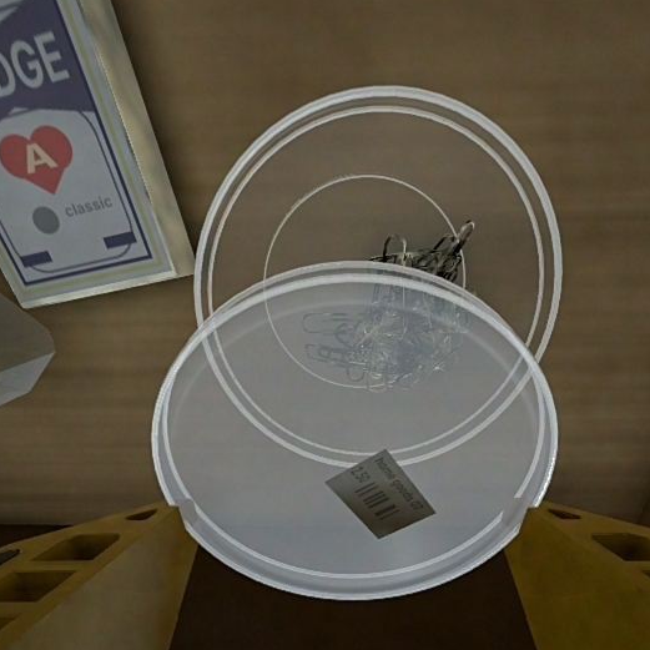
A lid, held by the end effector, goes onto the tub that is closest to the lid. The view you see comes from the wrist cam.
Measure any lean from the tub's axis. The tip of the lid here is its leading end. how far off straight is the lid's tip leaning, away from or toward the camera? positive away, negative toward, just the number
-5°
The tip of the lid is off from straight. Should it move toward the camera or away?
away
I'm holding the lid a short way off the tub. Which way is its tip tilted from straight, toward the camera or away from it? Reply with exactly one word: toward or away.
toward
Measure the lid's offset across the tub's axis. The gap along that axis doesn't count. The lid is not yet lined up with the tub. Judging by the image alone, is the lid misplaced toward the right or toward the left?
Toward the left
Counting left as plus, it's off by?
10 mm
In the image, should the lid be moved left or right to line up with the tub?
Right
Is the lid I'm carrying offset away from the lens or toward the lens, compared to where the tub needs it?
It's offset away from the lens.
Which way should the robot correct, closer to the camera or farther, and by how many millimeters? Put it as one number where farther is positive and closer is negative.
-32 mm
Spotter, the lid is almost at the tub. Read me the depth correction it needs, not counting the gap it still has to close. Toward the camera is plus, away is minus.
+32 mm
